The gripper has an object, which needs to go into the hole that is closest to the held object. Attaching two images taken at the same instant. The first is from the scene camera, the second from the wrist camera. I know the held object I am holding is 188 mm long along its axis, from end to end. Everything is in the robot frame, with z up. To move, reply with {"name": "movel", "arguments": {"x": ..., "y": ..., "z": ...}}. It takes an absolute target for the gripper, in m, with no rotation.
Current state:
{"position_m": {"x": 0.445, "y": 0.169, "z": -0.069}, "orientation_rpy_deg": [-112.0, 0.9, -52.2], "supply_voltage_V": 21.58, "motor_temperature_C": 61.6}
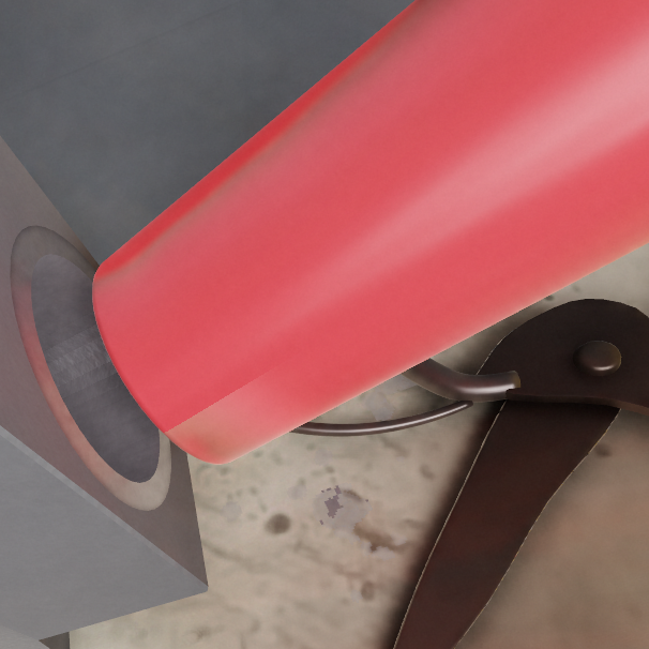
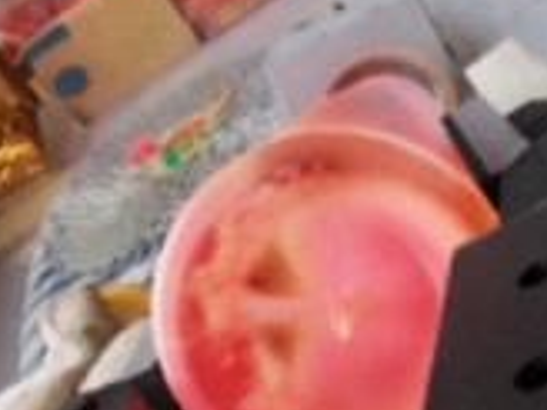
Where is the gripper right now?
{"x": 0.445, "y": 0.169, "z": -0.069}
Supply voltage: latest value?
21.58 V
